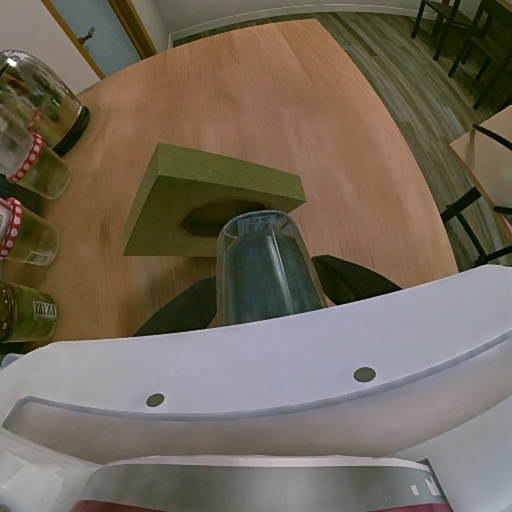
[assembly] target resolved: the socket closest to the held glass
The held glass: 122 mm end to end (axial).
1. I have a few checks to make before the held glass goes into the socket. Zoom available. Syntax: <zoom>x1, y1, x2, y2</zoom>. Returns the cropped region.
<zoom>120, 130, 390, 400</zoom>
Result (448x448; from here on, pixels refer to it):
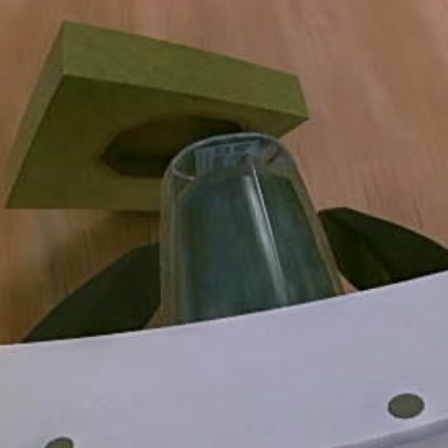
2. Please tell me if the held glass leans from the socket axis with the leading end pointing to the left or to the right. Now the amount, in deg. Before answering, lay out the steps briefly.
Leading end at (225,157)
50 mm back along its center line: (248,275)
If it were straight, that would be at (248,275)
The difference has a component of 0.7 px to the right
At about 2.56 px/mm, that's 0.7 / 2.56 = 0.3 mm
Its tail end leans asin(0.3 / 50) = 0° that way
Answer: 0 degrees
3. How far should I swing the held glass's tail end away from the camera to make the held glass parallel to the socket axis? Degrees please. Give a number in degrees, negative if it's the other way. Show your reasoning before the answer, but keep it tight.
If it were straight, the held glass would be seen about 68° from end-on
It's seen about 69° from end-on
Its tail end leans 69 - 68 = 1° further from the camera, so its leading end points nearer to the camera
Answer: -1
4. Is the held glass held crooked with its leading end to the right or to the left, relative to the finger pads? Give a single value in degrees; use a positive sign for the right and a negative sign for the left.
-1
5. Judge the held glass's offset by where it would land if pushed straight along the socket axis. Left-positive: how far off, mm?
-19.9 mm
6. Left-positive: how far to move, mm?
19.9 mm
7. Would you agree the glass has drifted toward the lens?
No
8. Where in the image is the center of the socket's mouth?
(174,151)
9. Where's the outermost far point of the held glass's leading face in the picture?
(225,175)
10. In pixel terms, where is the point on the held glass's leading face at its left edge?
(168,167)
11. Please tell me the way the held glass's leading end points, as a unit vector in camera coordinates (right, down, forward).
[-0.19, -0.95, 0.25]
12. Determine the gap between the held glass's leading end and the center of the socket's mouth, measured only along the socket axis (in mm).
2.6 mm
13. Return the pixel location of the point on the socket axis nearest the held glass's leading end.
(175,157)
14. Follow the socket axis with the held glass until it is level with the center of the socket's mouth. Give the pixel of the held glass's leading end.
(223,151)
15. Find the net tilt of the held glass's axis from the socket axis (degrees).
1 degree
